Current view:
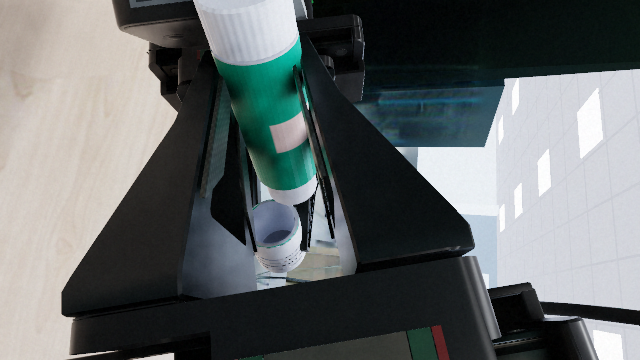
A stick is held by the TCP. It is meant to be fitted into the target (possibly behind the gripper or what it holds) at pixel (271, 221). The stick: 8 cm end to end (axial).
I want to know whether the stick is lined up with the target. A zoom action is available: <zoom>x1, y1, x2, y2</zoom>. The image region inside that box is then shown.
<zoom>130, 30, 390, 290</zoom>
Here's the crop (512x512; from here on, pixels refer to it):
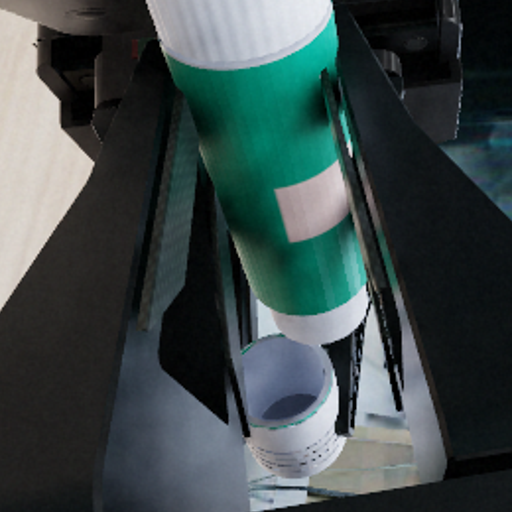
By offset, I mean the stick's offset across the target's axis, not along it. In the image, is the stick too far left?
No
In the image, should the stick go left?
Yes
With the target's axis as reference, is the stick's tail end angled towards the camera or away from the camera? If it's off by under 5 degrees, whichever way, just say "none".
none
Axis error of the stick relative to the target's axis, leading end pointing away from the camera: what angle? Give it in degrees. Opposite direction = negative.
-2
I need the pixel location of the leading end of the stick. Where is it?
(319, 304)
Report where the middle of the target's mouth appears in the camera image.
(278, 378)
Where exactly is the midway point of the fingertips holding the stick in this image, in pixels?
(262, 60)
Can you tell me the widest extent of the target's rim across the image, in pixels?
96 px
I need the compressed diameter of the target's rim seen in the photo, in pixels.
81 px
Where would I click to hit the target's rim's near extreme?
(289, 418)
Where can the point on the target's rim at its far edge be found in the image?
(267, 339)
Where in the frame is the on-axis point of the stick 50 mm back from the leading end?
(268, 109)
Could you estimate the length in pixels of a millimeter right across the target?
4.5
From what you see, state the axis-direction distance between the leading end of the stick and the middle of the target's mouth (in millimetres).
20 mm
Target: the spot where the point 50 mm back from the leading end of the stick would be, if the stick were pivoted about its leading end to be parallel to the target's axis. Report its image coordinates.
(275, 115)
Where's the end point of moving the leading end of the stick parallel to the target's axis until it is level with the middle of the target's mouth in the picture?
(331, 354)
